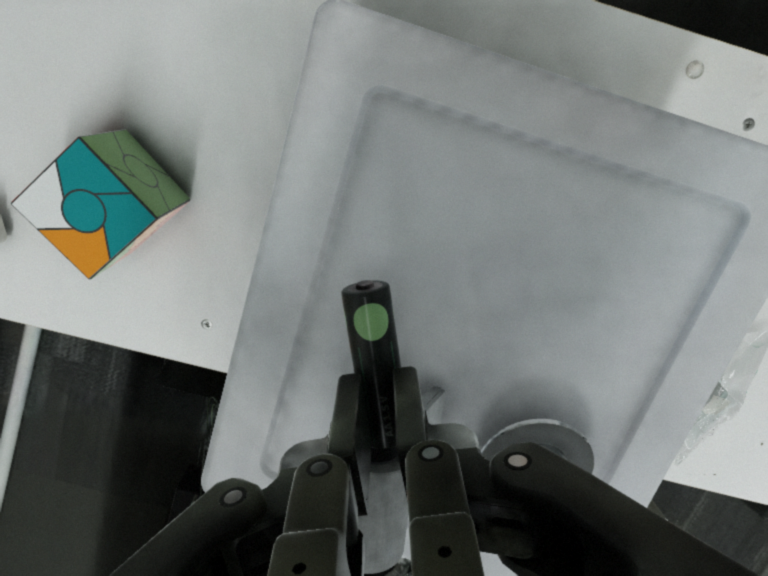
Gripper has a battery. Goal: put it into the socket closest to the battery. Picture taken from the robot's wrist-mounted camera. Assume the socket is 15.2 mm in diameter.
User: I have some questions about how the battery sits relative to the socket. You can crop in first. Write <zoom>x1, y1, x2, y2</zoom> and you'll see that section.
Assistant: <zoom>310, 310, 520, 520</zoom>
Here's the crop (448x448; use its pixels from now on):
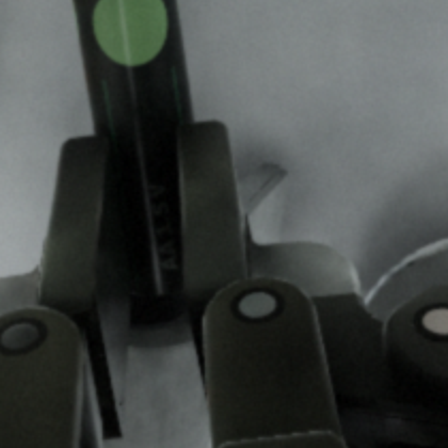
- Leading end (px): (167, 273)
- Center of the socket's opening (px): (140, 292)
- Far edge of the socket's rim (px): (144, 262)
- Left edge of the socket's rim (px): (88, 286)
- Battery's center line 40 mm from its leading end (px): (127, 16)
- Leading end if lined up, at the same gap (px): (142, 272)
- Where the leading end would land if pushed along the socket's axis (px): (164, 293)
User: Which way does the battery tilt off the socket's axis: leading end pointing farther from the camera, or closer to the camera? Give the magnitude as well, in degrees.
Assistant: Closer, 2.6°
